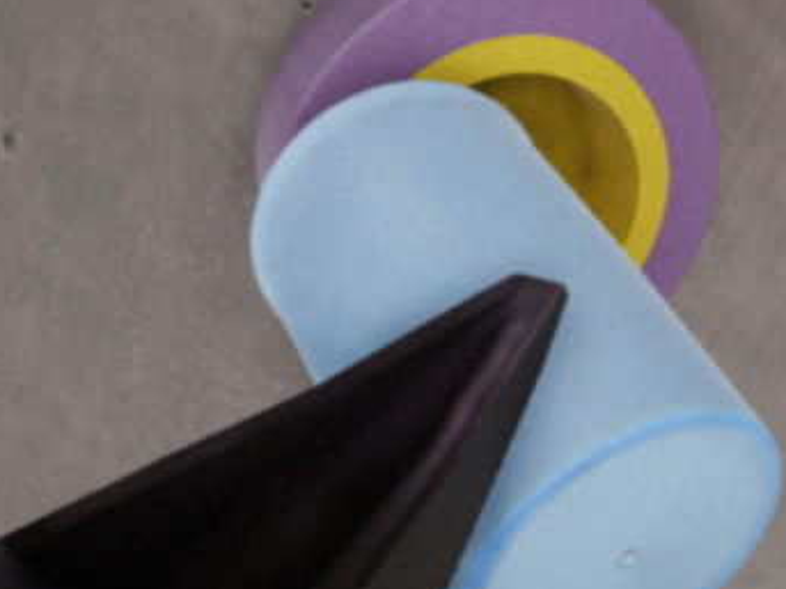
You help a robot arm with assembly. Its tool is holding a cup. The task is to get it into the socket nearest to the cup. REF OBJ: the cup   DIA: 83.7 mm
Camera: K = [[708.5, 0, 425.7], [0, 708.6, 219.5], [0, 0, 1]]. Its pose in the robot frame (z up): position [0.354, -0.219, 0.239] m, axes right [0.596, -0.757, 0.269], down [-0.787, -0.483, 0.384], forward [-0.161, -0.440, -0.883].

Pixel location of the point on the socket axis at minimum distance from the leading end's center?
(520, 223)

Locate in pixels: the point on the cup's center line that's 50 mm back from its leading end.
(479, 335)

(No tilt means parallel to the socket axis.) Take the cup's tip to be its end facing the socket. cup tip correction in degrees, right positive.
4

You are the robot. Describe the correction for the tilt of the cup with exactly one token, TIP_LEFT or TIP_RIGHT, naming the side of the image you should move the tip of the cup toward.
TIP_RIGHT

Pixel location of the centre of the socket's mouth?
(511, 214)

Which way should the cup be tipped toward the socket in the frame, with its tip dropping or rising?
dropping

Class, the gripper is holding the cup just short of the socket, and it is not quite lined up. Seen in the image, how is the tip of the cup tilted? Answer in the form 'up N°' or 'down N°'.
up 5°

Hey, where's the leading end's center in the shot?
(405, 227)

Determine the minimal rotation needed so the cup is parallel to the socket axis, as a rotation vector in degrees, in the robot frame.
[-7, 1, 0]

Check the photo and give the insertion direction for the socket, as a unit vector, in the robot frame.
[0.00, 0.00, -1.00]

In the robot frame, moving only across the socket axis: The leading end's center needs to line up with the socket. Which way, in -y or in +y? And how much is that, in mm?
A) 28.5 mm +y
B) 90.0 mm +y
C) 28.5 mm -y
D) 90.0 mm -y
C

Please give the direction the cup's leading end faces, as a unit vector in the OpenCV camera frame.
[-0.34, -0.46, 0.82]

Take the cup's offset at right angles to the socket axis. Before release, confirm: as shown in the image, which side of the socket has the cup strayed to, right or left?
Left

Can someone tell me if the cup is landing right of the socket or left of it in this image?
It's landing left of it.

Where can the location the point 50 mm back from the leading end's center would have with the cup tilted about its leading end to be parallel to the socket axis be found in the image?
(462, 320)
